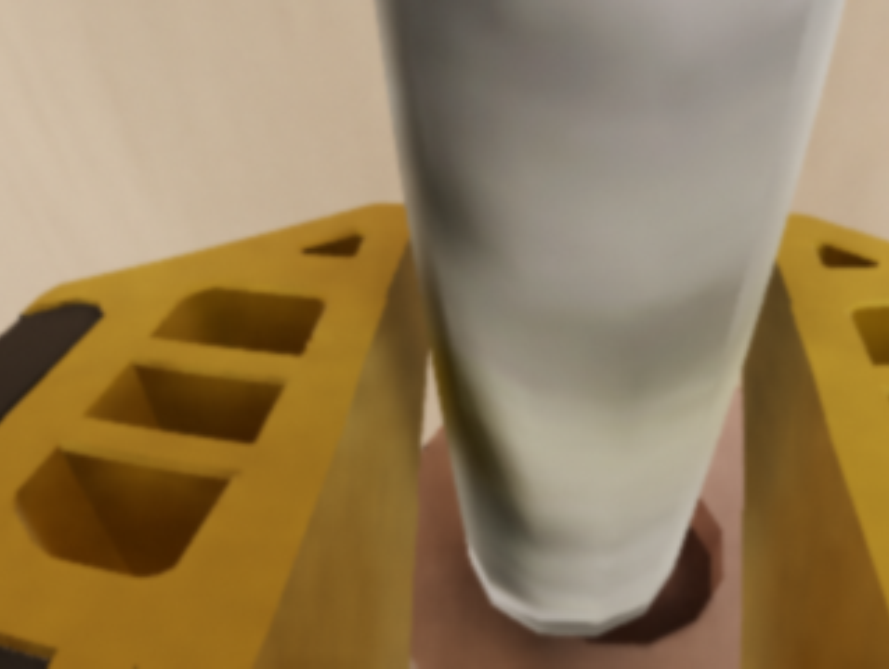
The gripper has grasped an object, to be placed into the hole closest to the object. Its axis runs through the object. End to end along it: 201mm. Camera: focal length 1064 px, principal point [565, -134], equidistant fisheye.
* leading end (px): [572, 545]
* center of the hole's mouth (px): [622, 552]
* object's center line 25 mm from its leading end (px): [581, 480]
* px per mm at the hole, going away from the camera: 6.7
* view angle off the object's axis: 17.9 deg
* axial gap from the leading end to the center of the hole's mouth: 2 mm
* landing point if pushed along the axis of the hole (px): [572, 550]
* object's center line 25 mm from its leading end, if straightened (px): [578, 476]

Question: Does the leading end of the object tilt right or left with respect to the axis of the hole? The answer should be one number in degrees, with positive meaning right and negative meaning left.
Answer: -0.8

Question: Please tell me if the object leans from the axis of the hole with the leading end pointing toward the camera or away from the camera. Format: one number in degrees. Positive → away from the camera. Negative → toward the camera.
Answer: 1.1

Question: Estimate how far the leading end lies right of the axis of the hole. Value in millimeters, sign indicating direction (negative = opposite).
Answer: -7

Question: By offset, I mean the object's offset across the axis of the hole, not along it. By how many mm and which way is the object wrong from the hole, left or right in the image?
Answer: 7 mm left
